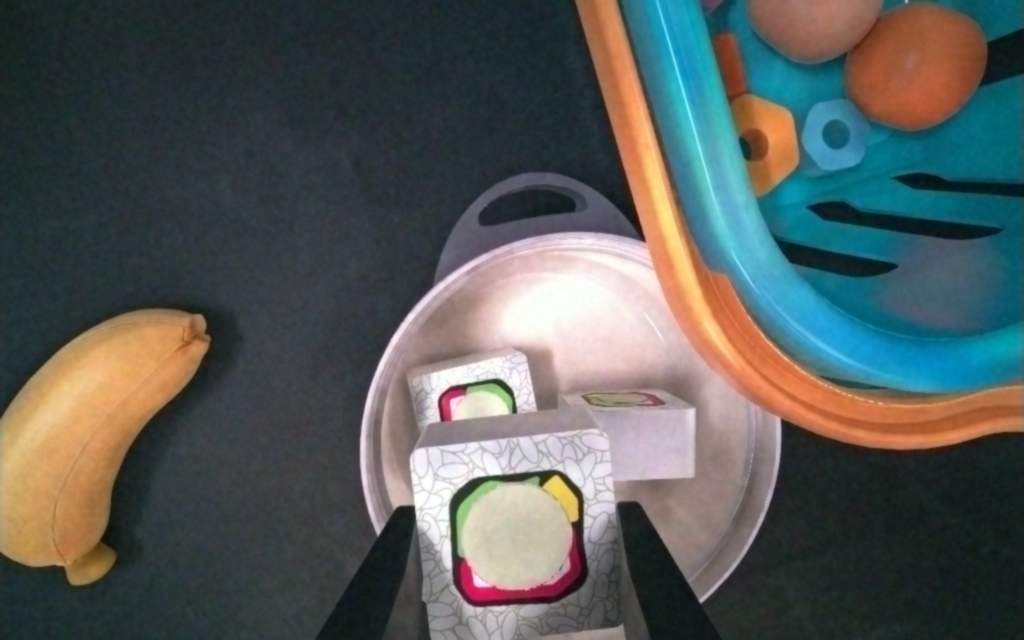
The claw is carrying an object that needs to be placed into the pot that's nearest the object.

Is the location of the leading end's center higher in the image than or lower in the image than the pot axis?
lower

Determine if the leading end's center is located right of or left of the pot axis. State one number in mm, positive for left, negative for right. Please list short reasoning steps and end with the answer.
Leading end at [516, 499], pot at [579, 448]
Gap along the axis ≈ 33.6 mm
Pushed straight in, it lands at [498, 455]
Its miss has a component of 81.5 px left
Scale that way ≈ 3.73 px/mm
Offset = 81.5 / 3.73 = 21.8 mm
Answer: +21.8

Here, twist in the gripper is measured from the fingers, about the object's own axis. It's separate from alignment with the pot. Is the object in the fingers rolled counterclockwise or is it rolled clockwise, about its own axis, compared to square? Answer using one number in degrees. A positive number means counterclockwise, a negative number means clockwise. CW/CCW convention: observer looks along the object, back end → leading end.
+4

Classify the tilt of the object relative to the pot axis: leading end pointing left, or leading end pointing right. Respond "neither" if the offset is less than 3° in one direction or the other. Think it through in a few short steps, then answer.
Leading end at [516, 499]
20 mm back along its center line: [518, 535]
If it were straight, that would be at [531, 537]
The difference has a component of 12.3 px left
At about 5.39 px/mm, that's 12.3 / 5.39 = 2.3 mm
Its back end leans asin(2.3 / 20) = 7° that way, so its leading end points right
Answer: right
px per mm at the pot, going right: 3.7
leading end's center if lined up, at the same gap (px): [615, 490]
